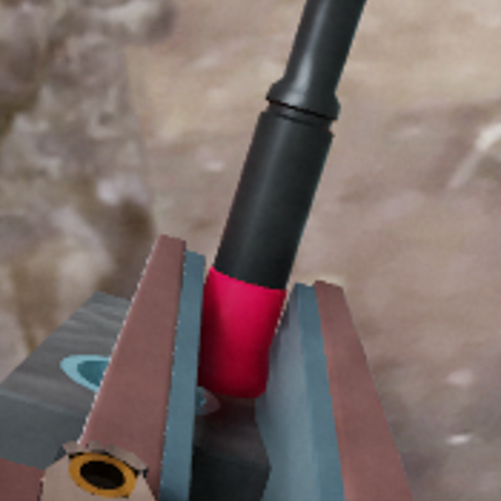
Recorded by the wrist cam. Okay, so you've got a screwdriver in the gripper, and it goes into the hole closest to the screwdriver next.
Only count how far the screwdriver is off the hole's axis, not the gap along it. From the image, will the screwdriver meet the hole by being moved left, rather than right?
Yes
